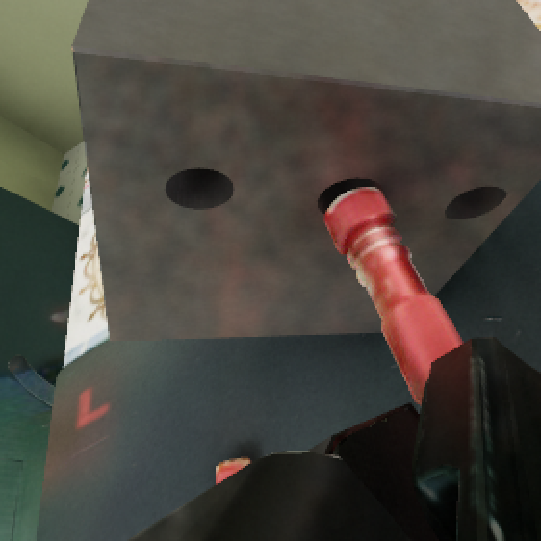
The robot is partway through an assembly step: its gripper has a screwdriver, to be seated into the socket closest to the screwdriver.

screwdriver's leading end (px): (350, 203)
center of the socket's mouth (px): (349, 197)
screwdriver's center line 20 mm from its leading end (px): (387, 272)
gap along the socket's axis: 2.1 mm
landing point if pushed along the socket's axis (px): (349, 196)
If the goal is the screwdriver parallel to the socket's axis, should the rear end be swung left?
yes
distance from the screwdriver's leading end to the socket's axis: 0.3 mm
